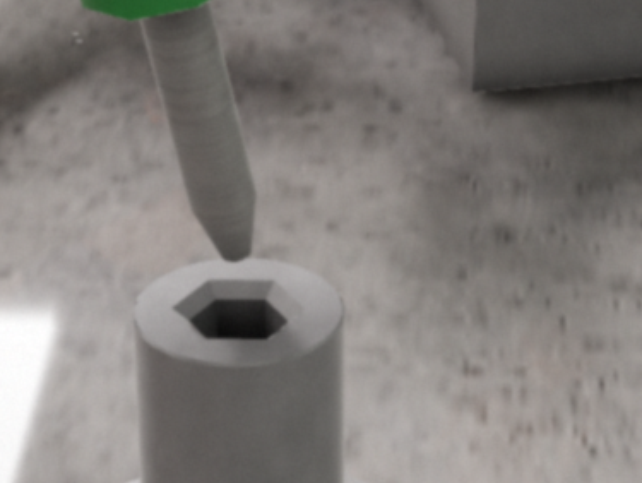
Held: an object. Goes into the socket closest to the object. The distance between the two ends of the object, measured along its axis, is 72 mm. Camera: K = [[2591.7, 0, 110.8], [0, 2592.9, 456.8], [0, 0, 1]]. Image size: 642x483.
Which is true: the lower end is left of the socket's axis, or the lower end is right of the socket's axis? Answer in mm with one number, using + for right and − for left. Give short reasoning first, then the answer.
Lower end at (237, 255), socket at (237, 309)
Gap along the axis ≈ 5.9 mm
Pushed straight in, it lands at (238, 305)
Its miss has a component of 0.7 px right
Scale that way ≈ 9.68 px/mm
Offset = 0.7 / 9.68 = 0.1 mm
So: 0.1
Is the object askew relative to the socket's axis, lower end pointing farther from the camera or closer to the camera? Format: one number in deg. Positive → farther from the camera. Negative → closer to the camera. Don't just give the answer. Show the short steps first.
If it were straight, the object would be seen about 61° from end-on
It's seen about 59° from end-on
Its top leans 61 - 59 = 2° closer to the camera, so its lower end points farther from the camera
So: 2
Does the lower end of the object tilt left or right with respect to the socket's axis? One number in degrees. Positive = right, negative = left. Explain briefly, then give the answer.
Lower end at (237, 255)
20 mm back along its center line: (194, 86)
If it were straight, that would be at (233, 76)
The difference has a component of 39.8 px left
At about 10.22 px/mm, that's 39.8 / 10.22 = 3.9 mm
Its top leans asin(3.9 / 20) = 11° that way, so its lower end points right
So: 11
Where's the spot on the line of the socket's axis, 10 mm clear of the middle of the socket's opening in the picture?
(236, 223)
